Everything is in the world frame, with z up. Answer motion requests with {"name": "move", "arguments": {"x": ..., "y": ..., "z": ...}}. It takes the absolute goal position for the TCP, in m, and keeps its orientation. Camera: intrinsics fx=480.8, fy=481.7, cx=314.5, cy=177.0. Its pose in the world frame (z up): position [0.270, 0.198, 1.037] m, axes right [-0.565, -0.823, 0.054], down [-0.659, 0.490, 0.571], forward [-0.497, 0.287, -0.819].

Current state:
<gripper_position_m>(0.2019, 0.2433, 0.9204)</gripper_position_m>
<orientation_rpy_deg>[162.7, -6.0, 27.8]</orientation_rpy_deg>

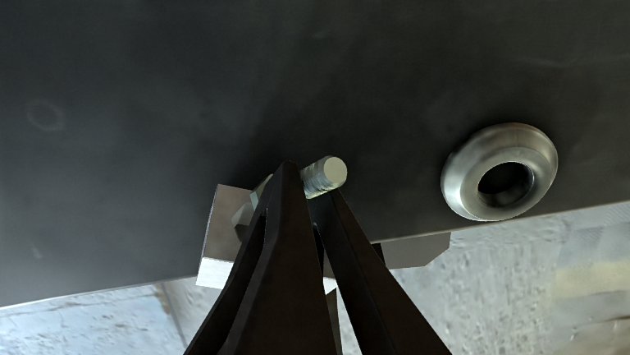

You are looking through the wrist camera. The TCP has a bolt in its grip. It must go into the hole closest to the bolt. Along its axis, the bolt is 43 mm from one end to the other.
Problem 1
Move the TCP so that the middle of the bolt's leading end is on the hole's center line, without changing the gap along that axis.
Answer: {"name": "move", "arguments": {"x": 0.2028, "y": 0.2461, "z": 0.9233}}

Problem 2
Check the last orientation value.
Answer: [162.7, -6.0, 27.8]
